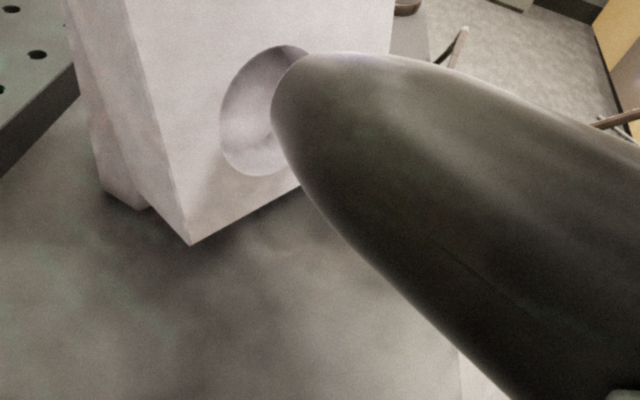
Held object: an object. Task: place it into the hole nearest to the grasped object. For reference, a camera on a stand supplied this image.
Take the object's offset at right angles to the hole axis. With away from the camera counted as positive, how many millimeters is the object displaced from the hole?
-3.7 mm
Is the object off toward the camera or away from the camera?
toward the camera
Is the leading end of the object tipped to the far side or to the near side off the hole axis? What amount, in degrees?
Far side, 5°
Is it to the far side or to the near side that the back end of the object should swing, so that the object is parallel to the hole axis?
Far side
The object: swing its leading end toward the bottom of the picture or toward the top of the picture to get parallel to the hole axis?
Down
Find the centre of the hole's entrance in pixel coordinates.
(276, 115)
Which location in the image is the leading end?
(310, 102)
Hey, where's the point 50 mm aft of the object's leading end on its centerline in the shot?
(476, 213)
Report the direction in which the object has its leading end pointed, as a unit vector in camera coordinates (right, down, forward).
[-0.59, -0.53, 0.61]
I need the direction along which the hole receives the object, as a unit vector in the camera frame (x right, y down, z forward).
[-0.68, -0.48, 0.55]
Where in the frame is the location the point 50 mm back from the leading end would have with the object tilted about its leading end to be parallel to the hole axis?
(495, 199)
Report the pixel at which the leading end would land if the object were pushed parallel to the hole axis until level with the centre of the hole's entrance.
(280, 86)
